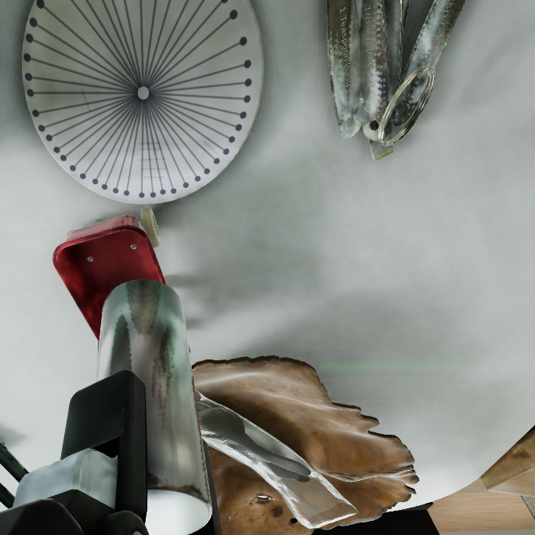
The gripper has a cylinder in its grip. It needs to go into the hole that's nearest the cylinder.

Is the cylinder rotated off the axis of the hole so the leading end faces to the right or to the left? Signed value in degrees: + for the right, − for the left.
-1

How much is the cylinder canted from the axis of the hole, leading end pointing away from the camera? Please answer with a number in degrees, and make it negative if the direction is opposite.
2

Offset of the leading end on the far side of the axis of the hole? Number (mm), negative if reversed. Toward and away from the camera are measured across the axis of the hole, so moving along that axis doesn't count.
-35

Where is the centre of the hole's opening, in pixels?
(128, 312)

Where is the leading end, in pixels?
(142, 311)

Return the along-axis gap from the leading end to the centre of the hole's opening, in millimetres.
38

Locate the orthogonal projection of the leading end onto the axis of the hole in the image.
(126, 367)

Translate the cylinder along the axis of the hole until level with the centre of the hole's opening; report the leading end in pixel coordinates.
(142, 258)
